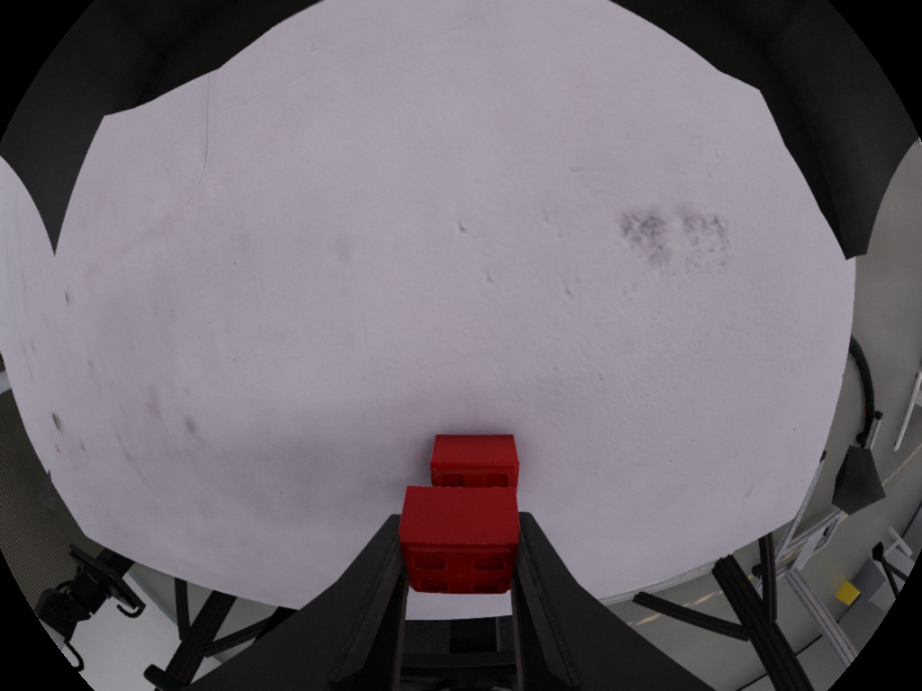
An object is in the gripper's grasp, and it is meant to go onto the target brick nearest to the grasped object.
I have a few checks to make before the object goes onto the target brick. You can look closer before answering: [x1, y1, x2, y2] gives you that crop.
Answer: [340, 350, 600, 610]
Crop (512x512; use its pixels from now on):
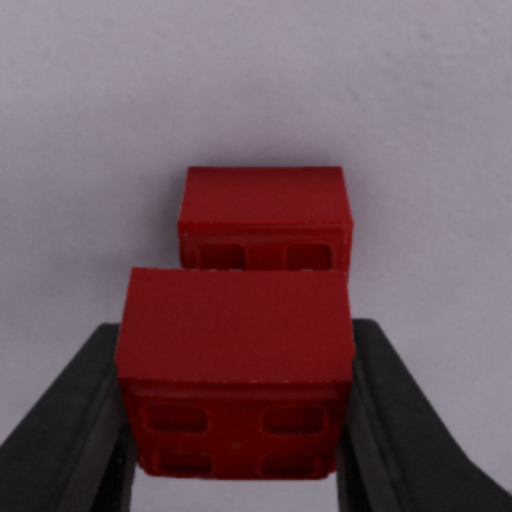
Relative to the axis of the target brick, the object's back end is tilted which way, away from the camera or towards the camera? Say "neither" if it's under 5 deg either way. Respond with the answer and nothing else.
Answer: away
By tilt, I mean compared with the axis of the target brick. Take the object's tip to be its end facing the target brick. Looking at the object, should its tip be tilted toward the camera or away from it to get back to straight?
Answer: away
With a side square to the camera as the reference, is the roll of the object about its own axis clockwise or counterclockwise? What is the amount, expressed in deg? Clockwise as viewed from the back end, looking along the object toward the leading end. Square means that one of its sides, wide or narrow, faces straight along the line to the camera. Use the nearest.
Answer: 2 deg counterclockwise
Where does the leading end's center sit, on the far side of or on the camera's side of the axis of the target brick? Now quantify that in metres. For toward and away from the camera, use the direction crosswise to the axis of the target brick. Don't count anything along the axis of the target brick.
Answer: 0.0072 m to the camera's side
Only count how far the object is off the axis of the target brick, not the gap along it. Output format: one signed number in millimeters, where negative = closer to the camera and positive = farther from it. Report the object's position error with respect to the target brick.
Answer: -7.2
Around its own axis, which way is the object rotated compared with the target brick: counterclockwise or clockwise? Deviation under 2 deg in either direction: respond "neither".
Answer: neither
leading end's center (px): [239, 329]
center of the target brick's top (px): [264, 294]
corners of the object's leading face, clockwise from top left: [130, 265], [346, 268], [329, 377], [151, 374]
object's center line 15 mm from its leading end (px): [236, 410]
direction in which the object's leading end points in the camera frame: [0.03, -0.45, 0.89]
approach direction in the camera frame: [0.03, -0.28, 0.96]
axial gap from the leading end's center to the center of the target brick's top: 0.0169 m
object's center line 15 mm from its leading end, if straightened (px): [236, 400]
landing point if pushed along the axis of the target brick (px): [241, 264]
